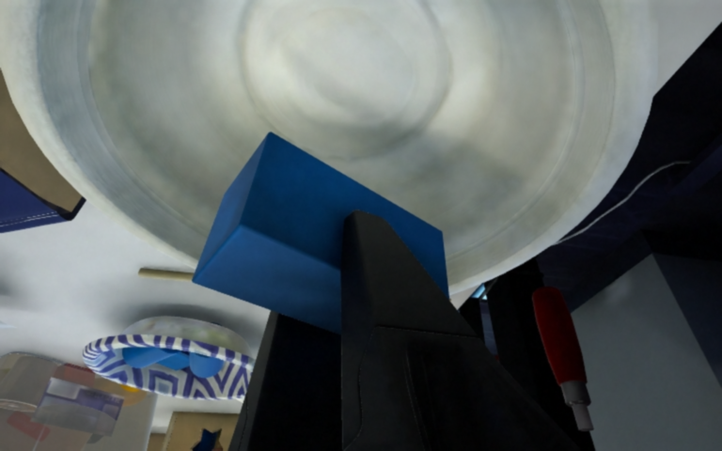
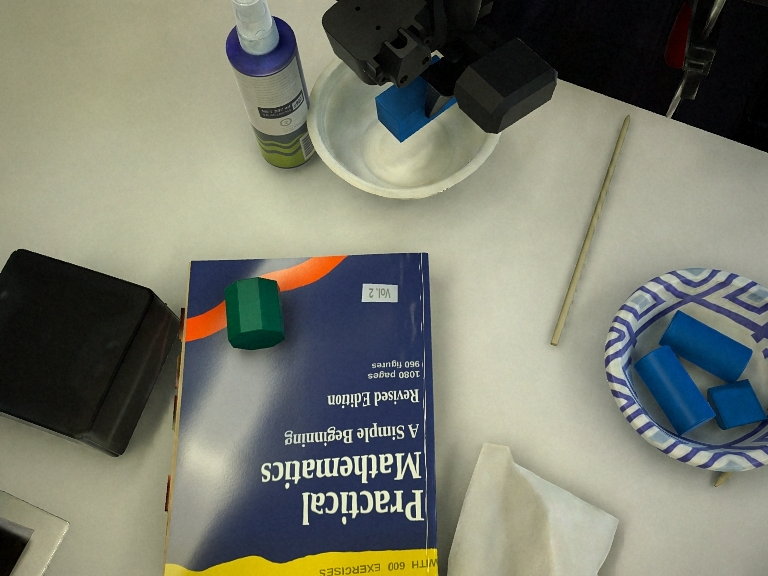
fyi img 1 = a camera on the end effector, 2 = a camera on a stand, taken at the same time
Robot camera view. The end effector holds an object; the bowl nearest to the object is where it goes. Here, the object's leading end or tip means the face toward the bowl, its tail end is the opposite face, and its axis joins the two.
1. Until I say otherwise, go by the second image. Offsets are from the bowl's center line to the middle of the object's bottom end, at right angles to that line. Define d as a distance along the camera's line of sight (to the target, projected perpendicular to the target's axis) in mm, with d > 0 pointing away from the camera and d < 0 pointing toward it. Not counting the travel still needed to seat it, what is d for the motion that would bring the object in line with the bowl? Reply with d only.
1.7
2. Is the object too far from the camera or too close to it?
Too close to the camera, by 1.7 mm.
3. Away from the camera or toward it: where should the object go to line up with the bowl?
Away from it
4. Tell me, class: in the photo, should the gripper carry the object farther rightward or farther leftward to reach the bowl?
It should carry it farther leftward.
